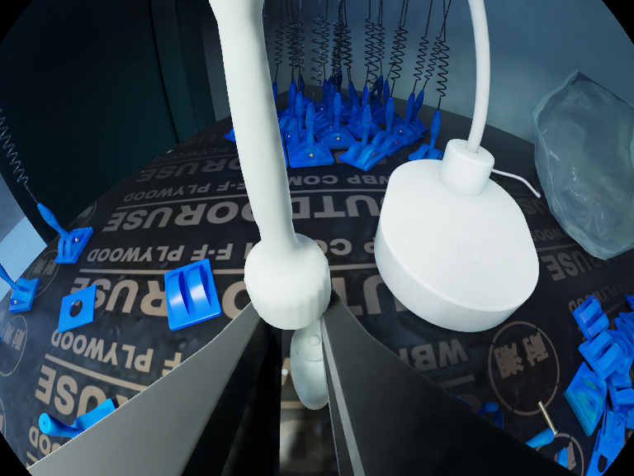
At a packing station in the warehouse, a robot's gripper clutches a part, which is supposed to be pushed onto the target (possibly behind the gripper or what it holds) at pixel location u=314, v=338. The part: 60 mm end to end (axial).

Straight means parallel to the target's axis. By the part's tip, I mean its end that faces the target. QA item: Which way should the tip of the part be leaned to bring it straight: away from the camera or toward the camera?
The tip should be leaned 5° toward the camera.

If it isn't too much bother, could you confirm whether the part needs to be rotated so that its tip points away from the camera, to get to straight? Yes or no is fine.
No

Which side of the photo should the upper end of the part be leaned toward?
The right.

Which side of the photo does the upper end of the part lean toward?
The left.

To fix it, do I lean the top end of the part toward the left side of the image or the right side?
Right side

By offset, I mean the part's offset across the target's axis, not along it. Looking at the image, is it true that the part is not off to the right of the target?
Yes

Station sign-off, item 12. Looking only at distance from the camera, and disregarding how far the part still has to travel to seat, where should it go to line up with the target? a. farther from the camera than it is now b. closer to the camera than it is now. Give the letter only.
b

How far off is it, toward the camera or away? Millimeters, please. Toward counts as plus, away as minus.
-1.5 mm

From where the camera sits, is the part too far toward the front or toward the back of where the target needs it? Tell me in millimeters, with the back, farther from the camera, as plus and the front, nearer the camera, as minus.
+1.5 mm
